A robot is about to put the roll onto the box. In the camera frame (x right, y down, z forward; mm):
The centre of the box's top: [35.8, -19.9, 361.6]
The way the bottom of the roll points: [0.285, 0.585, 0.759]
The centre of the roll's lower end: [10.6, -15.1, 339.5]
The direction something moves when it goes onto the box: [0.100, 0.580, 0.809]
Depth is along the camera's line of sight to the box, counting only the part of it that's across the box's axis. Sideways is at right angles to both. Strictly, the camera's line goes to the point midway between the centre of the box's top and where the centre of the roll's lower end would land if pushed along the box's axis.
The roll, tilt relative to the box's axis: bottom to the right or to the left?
right

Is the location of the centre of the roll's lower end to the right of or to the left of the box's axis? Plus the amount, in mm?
left, 23.9 mm

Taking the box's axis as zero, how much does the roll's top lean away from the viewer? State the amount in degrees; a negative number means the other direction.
2

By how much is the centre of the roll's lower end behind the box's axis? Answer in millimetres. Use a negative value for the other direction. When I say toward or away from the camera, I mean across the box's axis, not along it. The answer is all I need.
-16.3
